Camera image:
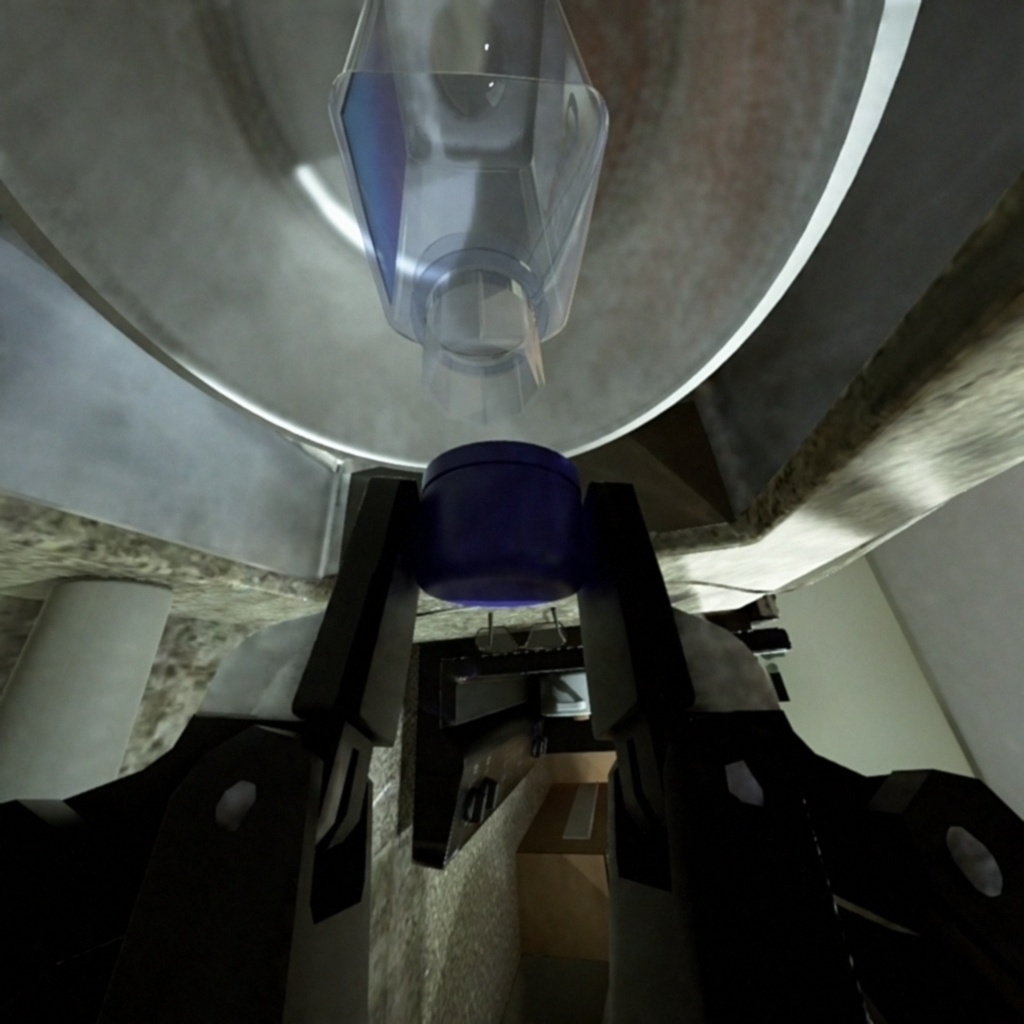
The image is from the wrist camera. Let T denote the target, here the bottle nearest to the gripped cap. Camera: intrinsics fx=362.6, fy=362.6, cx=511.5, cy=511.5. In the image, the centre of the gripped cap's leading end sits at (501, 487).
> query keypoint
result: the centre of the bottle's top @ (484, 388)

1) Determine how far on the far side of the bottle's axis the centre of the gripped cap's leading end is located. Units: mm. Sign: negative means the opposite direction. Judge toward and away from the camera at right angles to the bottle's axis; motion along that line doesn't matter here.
+6.3

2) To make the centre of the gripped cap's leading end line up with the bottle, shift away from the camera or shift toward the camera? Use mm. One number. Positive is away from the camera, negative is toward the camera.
-6.3

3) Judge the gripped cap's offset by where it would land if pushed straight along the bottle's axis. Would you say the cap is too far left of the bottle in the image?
No

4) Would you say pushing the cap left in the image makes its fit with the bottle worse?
No

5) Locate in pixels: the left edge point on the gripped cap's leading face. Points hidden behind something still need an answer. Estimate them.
(424, 487)

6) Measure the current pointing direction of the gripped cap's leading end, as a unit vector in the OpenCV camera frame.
[-0.01, -0.90, 0.43]

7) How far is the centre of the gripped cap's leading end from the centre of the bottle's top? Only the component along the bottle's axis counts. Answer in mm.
20.7 mm

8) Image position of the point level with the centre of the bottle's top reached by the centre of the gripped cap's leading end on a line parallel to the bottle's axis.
(496, 407)

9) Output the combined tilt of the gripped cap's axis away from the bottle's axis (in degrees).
3 degrees
